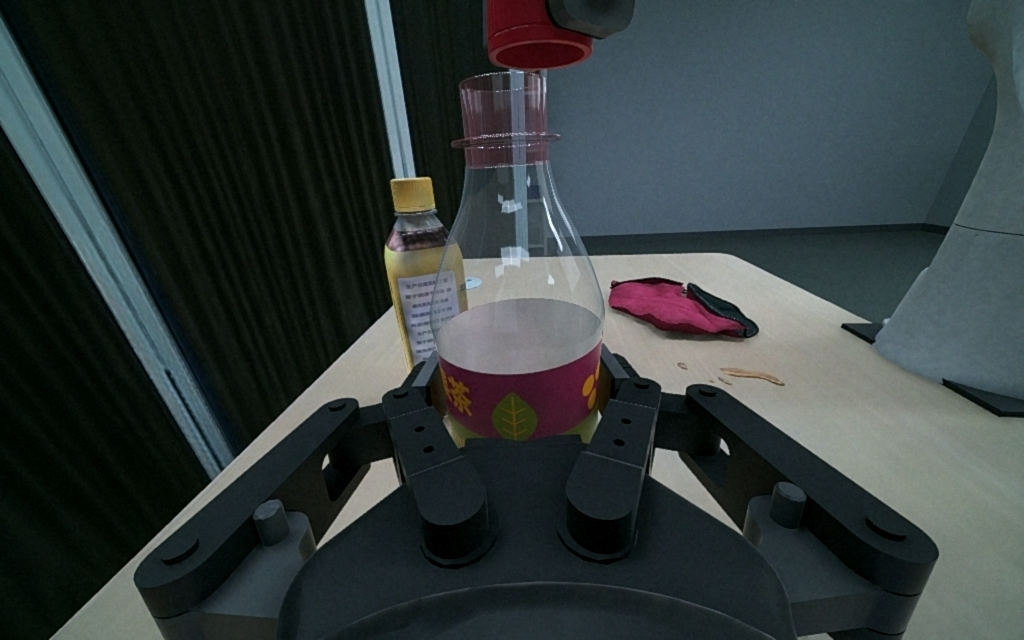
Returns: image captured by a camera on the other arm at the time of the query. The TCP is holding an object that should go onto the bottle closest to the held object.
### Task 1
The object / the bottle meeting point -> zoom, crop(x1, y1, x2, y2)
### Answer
crop(430, 0, 680, 250)
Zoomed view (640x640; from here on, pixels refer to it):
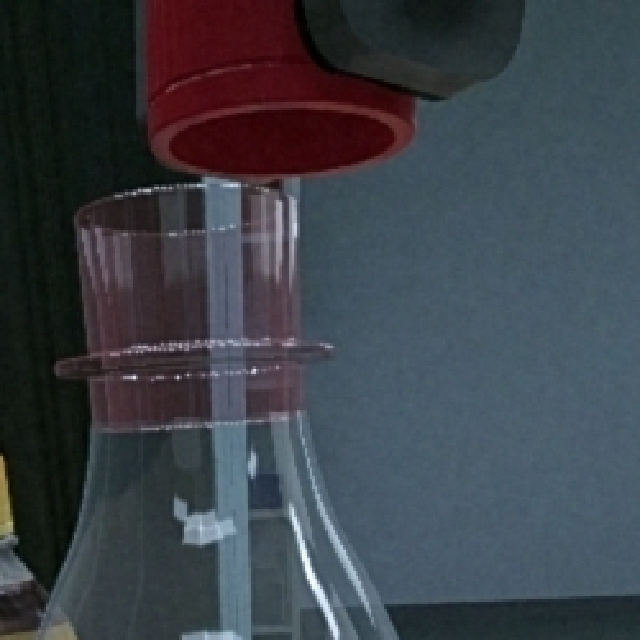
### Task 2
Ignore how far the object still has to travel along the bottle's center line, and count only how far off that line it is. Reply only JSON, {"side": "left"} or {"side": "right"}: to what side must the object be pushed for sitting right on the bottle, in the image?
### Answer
{"side": "left"}
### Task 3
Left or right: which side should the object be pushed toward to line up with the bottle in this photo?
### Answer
left
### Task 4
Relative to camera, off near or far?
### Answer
Far
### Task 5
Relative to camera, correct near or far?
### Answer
Near
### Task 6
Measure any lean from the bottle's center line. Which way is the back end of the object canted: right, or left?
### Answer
It's canted right.
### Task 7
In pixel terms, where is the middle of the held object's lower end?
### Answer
x=280, y=145
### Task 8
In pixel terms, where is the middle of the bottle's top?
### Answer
x=186, y=210
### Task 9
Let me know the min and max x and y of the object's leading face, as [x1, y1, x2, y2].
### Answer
[149, 101, 414, 179]
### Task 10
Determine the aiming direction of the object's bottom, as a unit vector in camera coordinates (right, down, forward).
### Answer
[0.02, 0.91, 0.42]
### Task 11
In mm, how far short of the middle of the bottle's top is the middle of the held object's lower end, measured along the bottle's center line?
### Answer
6.2 mm
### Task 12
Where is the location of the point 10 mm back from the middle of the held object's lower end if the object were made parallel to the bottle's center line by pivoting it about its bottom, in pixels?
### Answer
x=279, y=29
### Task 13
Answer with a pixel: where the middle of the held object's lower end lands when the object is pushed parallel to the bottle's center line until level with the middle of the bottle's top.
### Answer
x=281, y=212
